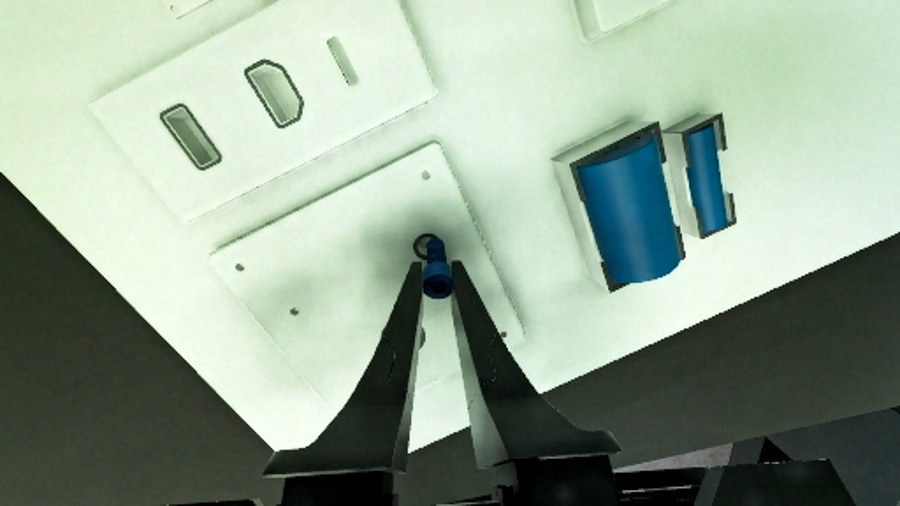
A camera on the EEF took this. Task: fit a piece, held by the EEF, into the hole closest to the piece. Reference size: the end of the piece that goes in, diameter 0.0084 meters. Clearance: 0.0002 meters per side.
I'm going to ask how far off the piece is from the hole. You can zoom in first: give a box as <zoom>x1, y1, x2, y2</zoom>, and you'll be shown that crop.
<zoom>350, 180, 530, 360</zoom>
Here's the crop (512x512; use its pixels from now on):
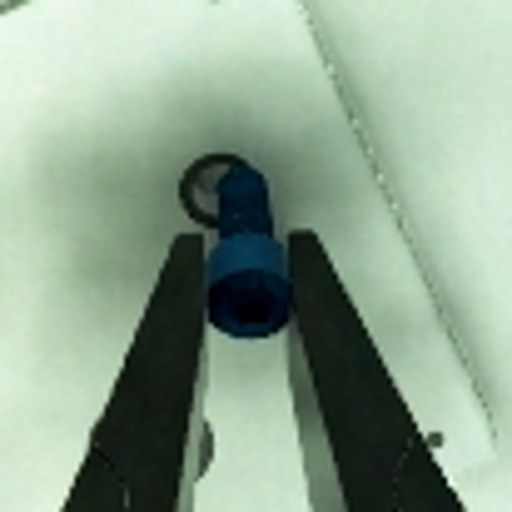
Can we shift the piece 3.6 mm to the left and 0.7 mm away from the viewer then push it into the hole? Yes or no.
No. Swing the piece's back end 5° to the right and 13° toward the viewer, pivoting on its leading end. Then make that move, and guide it straight in.
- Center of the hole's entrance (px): [219, 191]
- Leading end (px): [241, 187]
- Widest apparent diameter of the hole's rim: 55 px
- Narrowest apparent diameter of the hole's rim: 51 px
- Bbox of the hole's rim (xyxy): [192, 165, 246, 216]
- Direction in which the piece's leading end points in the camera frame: [-0.07, -0.56, 0.82]
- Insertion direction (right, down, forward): [-0.12, -0.35, 0.93]
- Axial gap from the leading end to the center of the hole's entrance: 2.0 mm
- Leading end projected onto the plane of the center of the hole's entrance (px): [240, 183]
